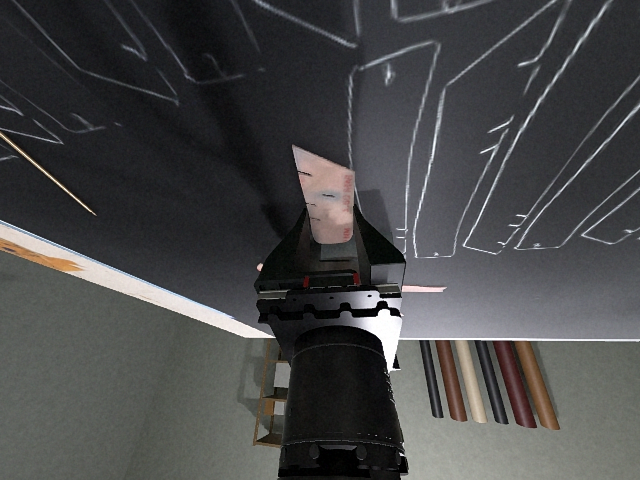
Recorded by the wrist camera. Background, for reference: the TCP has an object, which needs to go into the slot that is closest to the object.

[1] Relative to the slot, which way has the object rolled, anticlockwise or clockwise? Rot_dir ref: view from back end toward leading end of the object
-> anticlockwise
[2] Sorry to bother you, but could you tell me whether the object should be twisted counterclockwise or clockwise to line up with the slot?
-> Clockwise
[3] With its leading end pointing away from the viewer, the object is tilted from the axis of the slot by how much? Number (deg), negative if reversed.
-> -5
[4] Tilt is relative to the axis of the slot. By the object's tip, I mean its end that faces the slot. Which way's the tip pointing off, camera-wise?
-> Toward the camera.
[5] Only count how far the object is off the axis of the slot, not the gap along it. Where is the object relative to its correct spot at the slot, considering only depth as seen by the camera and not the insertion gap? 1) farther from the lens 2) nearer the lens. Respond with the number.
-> 1
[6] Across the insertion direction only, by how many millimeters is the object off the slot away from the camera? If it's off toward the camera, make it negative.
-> +15 mm
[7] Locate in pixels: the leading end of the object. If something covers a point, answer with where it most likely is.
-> [334, 242]
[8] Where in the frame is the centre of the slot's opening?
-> [338, 260]
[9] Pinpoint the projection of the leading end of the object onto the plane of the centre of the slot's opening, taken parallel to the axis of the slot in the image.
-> [336, 249]
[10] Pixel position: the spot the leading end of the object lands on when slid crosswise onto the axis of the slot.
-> [336, 254]
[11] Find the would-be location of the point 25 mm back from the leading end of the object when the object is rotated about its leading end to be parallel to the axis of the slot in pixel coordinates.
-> [331, 228]
